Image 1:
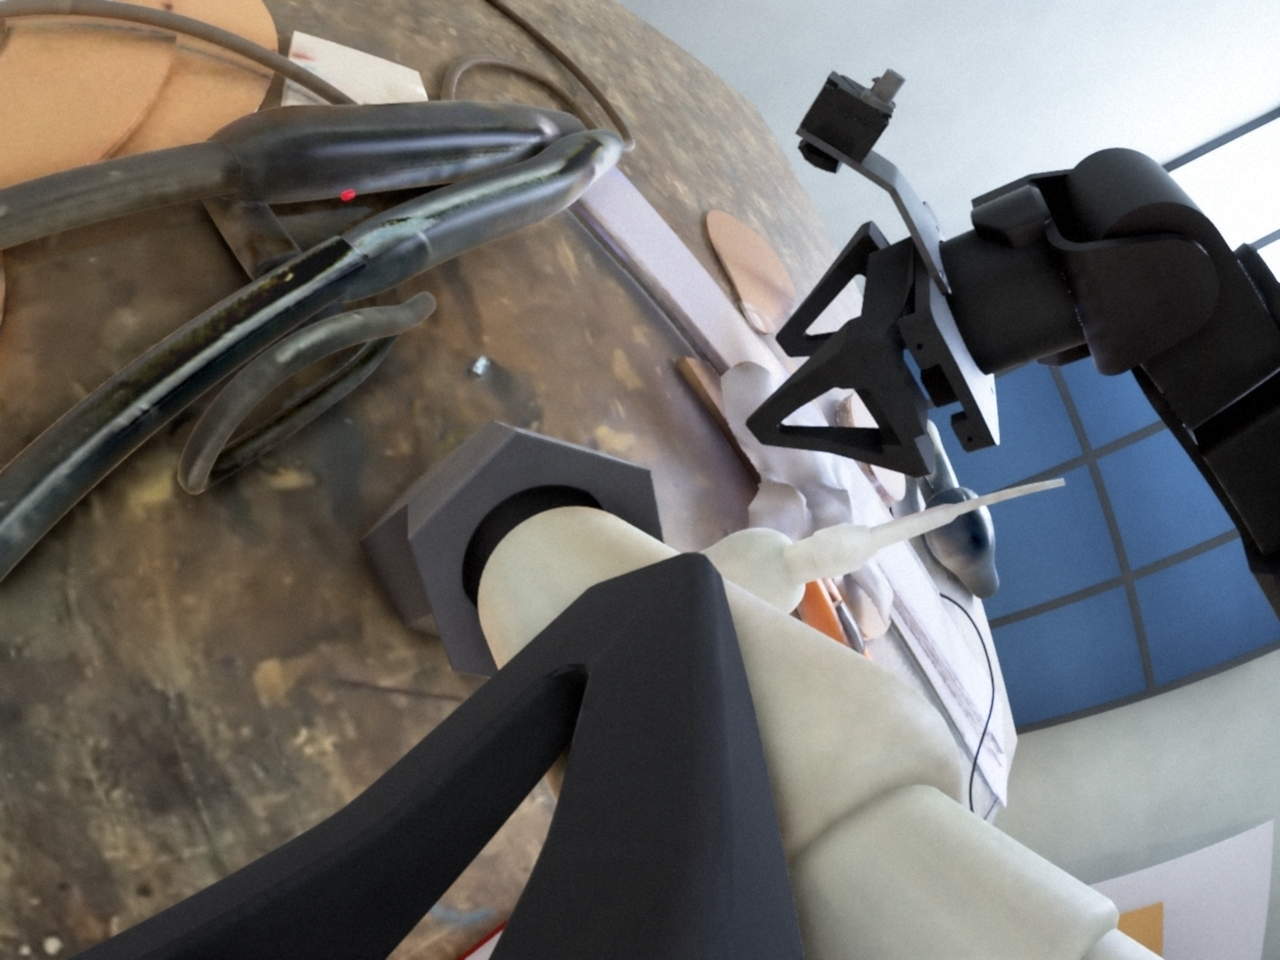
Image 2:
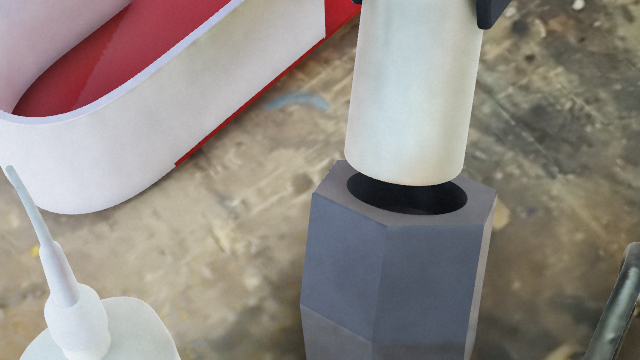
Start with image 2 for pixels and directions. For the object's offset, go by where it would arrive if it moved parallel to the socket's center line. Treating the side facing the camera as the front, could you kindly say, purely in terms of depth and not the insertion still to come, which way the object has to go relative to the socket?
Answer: Toward the front

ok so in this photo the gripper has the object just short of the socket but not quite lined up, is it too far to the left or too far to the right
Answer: too far to the left

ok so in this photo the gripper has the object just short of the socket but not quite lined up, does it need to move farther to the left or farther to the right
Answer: farther to the right

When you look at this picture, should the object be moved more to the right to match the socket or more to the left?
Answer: right
